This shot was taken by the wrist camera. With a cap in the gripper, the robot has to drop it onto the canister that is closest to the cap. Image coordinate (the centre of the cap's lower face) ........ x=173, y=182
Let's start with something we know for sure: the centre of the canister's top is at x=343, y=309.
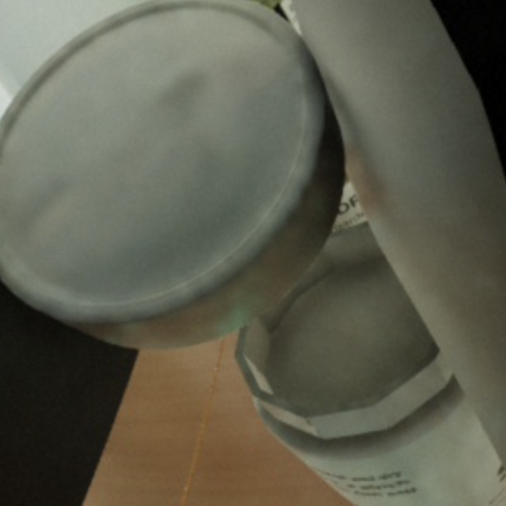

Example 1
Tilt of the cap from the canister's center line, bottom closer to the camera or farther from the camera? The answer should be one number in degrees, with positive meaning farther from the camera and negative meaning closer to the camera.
25

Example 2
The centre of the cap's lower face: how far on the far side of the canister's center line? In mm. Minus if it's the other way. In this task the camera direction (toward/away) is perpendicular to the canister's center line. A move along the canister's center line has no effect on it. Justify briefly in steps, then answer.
Bottom at x=173, y=182, canister at x=343, y=309
Gap along the axis ≈ 33.1 mm
Pushed straight on, it lands at x=285, y=331
Its miss has a component of 14.5 px farther from the camera
Scale that way ≈ 4.71 px/mm
Offset = 14.5 / 4.71 = 3.1 mm
=> 3.1

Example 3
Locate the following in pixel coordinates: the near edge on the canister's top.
x=405, y=385

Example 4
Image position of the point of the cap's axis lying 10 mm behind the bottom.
x=135, y=140
